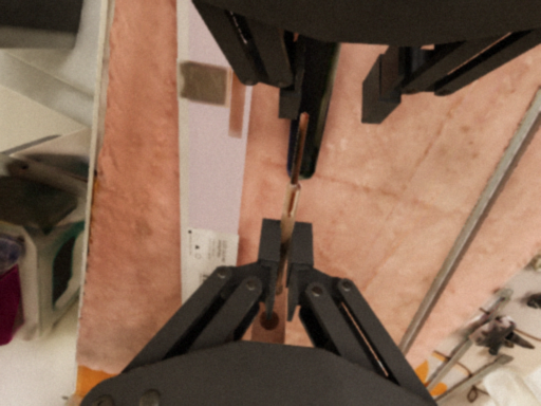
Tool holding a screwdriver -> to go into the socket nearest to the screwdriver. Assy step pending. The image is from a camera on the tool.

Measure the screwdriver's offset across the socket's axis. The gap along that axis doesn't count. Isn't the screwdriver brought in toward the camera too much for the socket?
No
